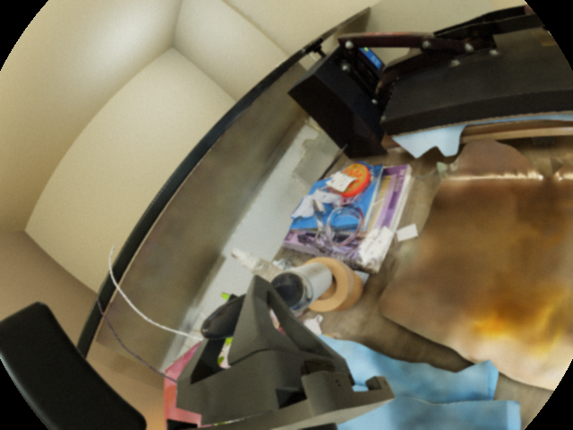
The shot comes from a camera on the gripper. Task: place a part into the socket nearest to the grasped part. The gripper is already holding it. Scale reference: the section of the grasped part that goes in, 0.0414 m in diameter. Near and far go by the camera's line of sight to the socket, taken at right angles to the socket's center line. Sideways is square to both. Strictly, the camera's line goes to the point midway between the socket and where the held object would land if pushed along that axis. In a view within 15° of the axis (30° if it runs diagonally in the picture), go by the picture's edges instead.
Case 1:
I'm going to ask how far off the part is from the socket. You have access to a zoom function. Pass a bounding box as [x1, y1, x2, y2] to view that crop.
[240, 220, 370, 350]
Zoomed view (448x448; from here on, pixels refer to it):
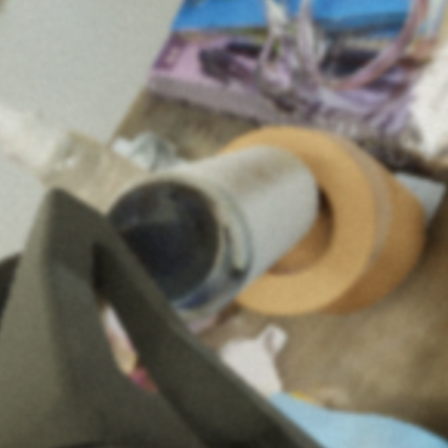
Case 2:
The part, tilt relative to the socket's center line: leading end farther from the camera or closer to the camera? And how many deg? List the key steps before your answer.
Leading end at (264, 199)
50 mm back along its center line: (227, 221)
If it were straight, that would be at (217, 209)
The difference has a component of 6.5 px closer to the camera
At about 3.0 px/mm, that's 6.5 / 3.0 = 2.2 mm
Its rear end leans asin(2.2 / 50) = 3° that way, so its leading end points farther from the camera
Answer: farther, 3°
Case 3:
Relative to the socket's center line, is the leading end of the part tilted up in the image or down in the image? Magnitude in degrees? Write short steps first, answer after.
Leading end at (264, 199)
50 mm back along its center line: (227, 221)
If it were straight, that would be at (217, 209)
The difference has a component of 13.9 px down in the image
At about 3.16 px/mm, that's 13.9 / 3.16 = 4.4 mm
Its rear end leans asin(4.4 / 50) = 5° that way, so its leading end points up in the image
Answer: up, 5°
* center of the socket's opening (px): (280, 222)
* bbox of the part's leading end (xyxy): [212, 145, 319, 252]
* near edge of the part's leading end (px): (316, 184)
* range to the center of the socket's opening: 29.6 cm
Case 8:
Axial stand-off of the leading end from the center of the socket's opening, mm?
Unclear at this size: roughly 0 to 12 mm. A closer look would help.
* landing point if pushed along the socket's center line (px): (270, 198)
